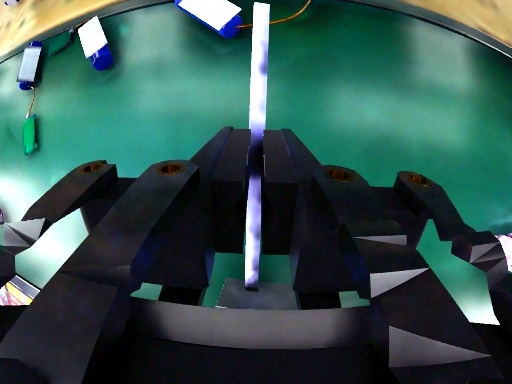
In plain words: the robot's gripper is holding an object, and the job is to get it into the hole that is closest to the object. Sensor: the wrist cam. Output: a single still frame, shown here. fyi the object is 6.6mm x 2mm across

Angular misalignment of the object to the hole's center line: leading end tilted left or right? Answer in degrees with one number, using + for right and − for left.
0
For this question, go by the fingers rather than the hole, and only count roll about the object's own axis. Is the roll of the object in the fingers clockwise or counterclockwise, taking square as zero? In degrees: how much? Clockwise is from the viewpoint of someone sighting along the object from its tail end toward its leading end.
Unclear from this view: probably between 1 deg clockwise and 28 deg counterclockwise. A closer look or another angle would help.
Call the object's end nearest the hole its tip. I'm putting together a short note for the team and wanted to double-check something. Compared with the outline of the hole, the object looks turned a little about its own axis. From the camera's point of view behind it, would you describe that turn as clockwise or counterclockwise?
Counterclockwise
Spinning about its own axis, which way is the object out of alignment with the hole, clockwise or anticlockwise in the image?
It's out anticlockwise.
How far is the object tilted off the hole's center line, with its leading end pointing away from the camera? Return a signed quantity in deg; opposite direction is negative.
-4
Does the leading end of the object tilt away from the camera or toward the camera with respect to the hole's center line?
toward
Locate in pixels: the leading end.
(251, 285)
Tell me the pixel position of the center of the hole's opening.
(251, 289)
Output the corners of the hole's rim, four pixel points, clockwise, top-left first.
(245, 286), (258, 288), (258, 291), (244, 290)
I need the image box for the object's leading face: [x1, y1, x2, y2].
[245, 283, 257, 287]
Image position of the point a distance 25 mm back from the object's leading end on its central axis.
(252, 246)
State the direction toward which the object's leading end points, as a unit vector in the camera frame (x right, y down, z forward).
[-0.04, 0.95, 0.30]
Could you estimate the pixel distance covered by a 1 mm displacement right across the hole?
1.8
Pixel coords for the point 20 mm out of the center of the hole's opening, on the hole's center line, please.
(252, 261)
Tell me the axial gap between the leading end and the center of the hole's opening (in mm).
2.7
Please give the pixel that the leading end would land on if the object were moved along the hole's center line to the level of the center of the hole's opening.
(251, 289)
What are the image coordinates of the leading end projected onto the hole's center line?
(251, 285)
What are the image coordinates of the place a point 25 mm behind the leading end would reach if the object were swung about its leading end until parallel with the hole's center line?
(252, 248)
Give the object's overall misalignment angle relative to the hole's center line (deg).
4
